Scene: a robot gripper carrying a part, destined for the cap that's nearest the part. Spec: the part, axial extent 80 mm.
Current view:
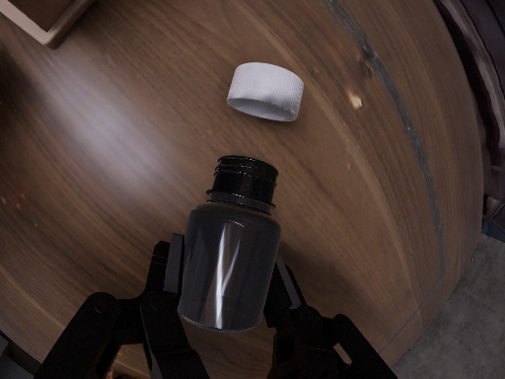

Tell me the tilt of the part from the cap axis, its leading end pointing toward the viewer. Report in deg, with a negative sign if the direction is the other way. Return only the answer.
-18.2
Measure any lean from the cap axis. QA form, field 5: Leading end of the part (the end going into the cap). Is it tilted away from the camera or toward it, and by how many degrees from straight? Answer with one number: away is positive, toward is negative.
18.2°
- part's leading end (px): x=248, y=166
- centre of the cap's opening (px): x=261, y=110
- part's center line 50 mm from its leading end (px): x=227, y=261
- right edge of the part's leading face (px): x=278, y=173
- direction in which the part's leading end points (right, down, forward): [0.21, -0.96, 0.19]
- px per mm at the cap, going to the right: 2.0
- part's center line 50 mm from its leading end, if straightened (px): x=228, y=253
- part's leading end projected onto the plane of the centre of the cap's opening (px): x=261, y=112
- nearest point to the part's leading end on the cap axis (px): x=248, y=166
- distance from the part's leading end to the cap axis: 4.5 mm
